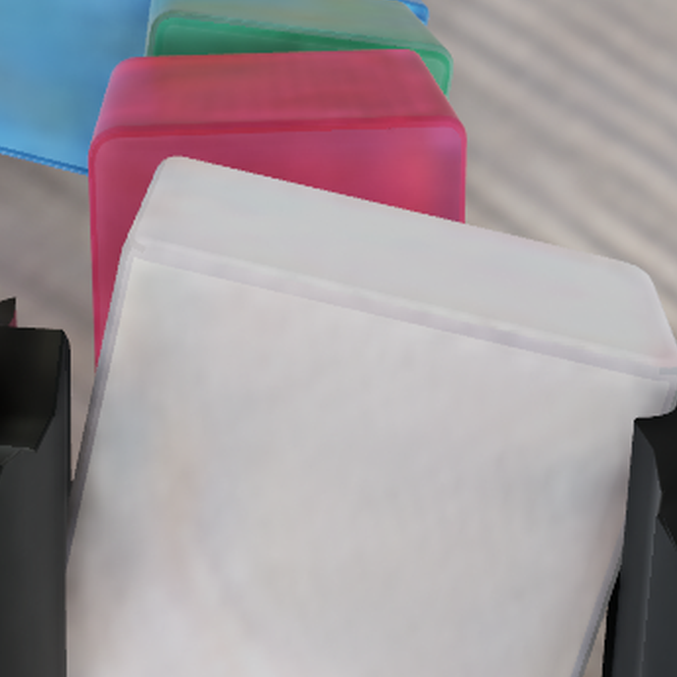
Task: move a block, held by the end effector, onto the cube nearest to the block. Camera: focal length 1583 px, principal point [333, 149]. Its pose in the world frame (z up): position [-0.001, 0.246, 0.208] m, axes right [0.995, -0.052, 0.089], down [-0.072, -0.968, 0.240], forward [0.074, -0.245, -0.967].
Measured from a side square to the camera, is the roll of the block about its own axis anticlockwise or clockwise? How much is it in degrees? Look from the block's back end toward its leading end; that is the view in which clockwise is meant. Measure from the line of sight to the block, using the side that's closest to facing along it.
11° clockwise
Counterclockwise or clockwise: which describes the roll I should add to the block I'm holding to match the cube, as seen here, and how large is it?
Counterclockwise, 13°.
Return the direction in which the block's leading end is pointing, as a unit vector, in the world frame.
[0.13, 0.07, -0.99]
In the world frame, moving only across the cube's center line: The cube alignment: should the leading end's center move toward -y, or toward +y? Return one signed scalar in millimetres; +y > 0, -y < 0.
-1.9
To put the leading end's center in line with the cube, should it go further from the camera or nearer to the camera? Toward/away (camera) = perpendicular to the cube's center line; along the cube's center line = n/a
Further
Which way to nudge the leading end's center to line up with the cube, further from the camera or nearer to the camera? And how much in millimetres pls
1.5 mm further
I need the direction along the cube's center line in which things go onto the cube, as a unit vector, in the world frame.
[0.00, 0.00, -1.00]
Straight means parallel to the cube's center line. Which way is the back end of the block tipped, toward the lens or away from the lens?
Away from the lens
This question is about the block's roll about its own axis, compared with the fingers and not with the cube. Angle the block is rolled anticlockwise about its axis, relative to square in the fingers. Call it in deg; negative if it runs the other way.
-10
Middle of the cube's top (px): [281, 310]
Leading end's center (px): [352, 415]
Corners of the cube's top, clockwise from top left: [84, 126], [470, 119], [463, 480], [99, 494]
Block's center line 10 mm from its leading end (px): [347, 497]
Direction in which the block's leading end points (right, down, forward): [0.04, -0.31, 0.95]
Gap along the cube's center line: 25.7 mm
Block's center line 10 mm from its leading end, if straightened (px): [369, 485]
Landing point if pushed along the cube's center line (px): [319, 284]
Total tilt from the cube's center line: 8°
